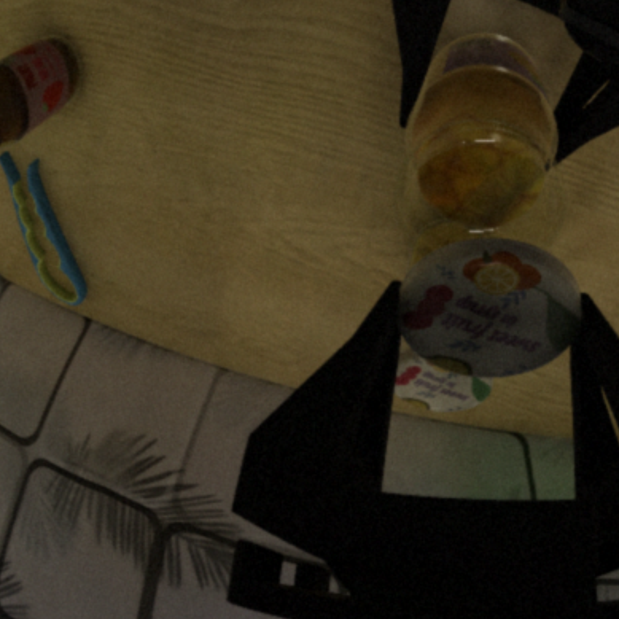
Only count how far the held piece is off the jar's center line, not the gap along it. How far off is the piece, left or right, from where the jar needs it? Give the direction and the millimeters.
3.1 mm right
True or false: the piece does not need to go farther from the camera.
True
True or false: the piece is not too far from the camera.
False
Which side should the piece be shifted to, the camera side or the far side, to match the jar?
The camera side, 26.9 mm.
